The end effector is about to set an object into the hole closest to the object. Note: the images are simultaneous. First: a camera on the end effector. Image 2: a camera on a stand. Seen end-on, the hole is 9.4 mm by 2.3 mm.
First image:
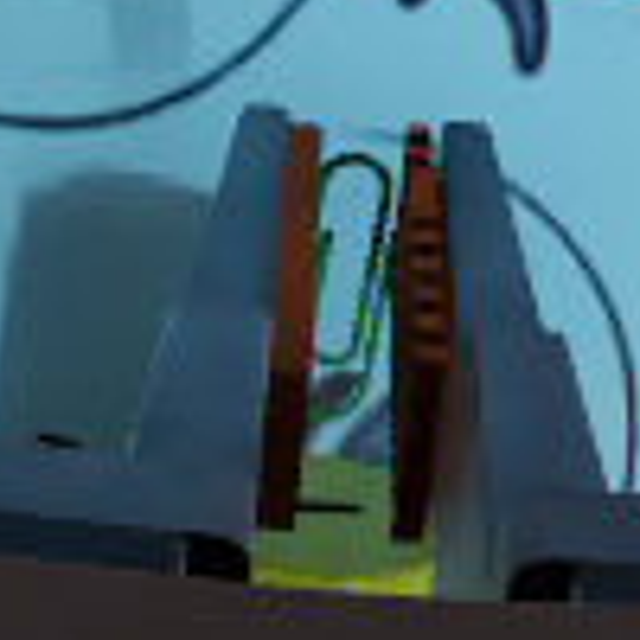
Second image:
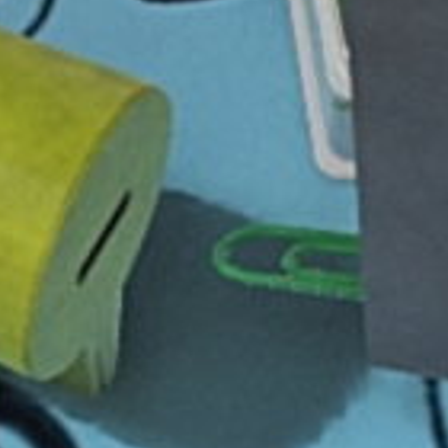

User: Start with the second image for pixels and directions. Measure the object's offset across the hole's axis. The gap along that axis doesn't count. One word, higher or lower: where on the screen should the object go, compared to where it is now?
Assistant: lower

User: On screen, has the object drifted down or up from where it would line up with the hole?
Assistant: Up

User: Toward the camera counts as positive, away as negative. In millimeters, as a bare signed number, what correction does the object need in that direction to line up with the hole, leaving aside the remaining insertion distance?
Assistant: -1

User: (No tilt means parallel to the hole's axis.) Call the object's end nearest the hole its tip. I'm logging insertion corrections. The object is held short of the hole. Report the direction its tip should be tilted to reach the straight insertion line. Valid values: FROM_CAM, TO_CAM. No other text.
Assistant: TO_CAM

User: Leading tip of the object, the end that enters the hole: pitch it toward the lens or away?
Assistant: Toward the lens

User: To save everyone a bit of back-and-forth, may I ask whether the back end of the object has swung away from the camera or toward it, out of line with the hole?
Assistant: Toward

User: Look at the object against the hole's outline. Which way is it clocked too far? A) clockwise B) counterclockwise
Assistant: A

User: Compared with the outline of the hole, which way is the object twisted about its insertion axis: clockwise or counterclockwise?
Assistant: It's twisted clockwise.

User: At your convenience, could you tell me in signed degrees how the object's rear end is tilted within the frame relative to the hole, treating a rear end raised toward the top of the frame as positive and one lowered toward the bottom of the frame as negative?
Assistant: +13.3°

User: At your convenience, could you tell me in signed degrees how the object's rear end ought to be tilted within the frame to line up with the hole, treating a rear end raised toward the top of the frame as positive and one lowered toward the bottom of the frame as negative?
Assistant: -13.3°
